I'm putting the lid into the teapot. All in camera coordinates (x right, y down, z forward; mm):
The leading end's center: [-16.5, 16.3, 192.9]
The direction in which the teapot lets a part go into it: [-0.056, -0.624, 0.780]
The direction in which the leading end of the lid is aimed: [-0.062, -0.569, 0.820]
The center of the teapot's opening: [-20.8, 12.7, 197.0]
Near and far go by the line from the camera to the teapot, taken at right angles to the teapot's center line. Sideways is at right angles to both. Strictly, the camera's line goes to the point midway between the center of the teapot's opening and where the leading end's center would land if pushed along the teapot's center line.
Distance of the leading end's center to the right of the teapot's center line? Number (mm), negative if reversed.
+4.0

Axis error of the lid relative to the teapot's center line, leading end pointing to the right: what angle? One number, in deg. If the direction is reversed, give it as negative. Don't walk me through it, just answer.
-0.1

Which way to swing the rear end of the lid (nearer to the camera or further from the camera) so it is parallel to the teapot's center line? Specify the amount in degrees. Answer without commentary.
3.9° further
